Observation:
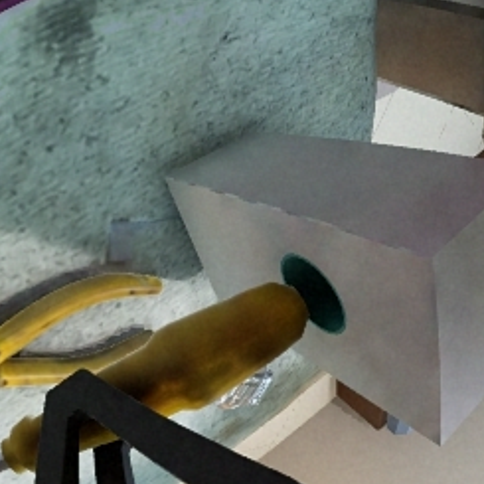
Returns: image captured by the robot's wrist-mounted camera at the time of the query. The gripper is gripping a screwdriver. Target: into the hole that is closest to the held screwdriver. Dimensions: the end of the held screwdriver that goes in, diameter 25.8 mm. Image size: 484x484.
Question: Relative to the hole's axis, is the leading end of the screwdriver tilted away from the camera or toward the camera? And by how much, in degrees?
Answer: Toward, 11 deg
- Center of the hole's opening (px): [311, 295]
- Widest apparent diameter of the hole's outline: 88 px
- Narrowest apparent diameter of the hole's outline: 38 px
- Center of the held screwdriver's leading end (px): [300, 301]
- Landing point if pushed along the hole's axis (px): [310, 293]
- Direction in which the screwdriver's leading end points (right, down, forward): [0.87, -0.48, 0.12]

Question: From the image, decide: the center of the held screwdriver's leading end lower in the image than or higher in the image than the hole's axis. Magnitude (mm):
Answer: Higher, 0.6 mm

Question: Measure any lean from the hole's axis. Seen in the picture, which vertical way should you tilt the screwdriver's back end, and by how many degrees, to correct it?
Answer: Down, 6°
